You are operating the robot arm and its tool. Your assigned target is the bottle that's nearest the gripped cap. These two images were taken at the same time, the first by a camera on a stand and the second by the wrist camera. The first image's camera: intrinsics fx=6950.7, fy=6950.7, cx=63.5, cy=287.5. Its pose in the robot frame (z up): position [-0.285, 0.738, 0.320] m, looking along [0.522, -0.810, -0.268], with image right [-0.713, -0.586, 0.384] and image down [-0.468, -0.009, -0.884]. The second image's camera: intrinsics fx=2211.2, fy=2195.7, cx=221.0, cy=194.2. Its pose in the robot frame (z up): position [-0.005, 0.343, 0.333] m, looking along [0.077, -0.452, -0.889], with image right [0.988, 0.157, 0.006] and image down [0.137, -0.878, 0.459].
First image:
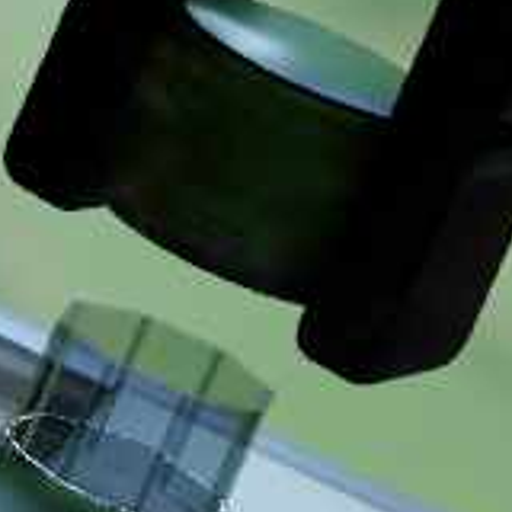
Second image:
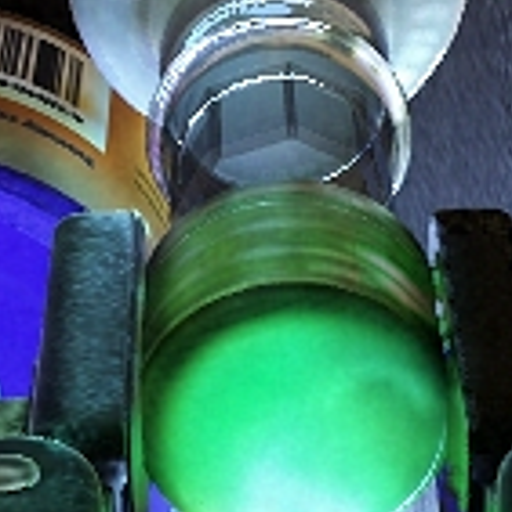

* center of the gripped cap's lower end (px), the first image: (229, 240)
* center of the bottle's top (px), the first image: (167, 355)
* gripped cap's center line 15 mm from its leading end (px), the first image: (299, 84)
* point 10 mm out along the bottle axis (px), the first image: (213, 252)
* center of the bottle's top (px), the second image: (284, 227)
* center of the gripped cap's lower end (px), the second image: (287, 309)
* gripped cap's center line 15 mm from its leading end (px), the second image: (291, 404)
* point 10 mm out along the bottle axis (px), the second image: (288, 282)
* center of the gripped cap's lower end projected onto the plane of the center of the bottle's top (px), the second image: (283, 247)
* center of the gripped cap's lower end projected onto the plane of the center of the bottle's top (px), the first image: (178, 354)

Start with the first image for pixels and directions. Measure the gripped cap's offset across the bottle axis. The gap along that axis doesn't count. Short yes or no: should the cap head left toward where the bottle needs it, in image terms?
Yes

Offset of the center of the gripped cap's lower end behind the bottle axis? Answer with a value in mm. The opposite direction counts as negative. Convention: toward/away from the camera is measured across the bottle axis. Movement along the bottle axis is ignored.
+2
